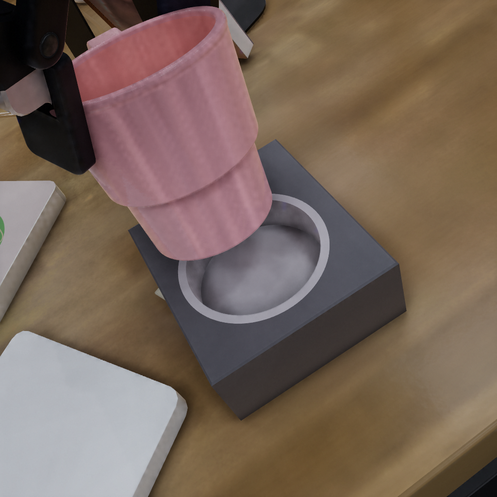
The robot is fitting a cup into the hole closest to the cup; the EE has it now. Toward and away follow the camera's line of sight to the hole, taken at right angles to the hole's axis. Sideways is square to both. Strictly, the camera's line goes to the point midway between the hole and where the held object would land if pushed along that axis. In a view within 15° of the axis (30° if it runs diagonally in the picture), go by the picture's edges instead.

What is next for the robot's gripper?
Tilt the cup's back end 13° closer to the camera, pivoting on its leading end. Shift the cup 6 mm right and 14 mm closer to the camera. Then guide it straight in.
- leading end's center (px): [213, 218]
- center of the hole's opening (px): [251, 253]
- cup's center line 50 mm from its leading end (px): [152, 99]
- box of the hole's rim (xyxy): [186, 199, 320, 315]
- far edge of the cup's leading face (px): [199, 190]
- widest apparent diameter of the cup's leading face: 127 px
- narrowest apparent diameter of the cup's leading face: 67 px
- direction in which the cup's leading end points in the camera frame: [0.35, 0.73, 0.59]
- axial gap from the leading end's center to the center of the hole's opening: 11 mm
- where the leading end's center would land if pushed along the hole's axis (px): [223, 236]
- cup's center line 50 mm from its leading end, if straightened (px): [157, 115]
